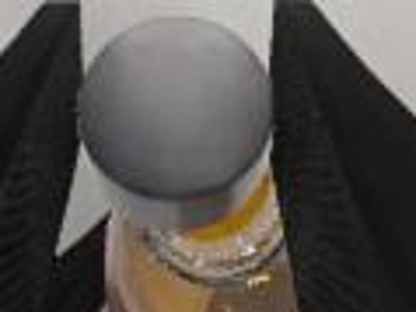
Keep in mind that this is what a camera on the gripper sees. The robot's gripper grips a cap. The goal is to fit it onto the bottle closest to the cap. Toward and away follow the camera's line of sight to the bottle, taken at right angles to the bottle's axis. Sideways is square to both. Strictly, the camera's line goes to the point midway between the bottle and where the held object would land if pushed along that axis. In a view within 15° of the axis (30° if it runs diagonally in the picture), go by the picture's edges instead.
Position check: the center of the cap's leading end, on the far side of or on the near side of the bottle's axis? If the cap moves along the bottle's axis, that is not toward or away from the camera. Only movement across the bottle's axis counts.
far side

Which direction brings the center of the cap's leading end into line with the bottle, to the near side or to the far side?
near side

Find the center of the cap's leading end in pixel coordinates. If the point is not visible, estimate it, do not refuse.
(177, 135)

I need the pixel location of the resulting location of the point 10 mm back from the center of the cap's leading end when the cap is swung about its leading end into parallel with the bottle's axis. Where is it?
(166, 112)

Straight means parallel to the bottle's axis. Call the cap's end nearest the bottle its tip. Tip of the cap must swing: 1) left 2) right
2

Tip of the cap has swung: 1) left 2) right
1

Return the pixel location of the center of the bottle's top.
(206, 165)

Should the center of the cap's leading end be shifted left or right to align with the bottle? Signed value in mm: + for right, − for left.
2.2

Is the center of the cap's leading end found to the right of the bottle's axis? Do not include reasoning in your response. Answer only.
no

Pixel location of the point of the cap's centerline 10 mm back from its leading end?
(176, 104)

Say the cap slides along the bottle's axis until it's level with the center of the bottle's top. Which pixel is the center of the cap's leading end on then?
(183, 147)

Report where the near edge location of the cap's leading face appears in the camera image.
(218, 223)
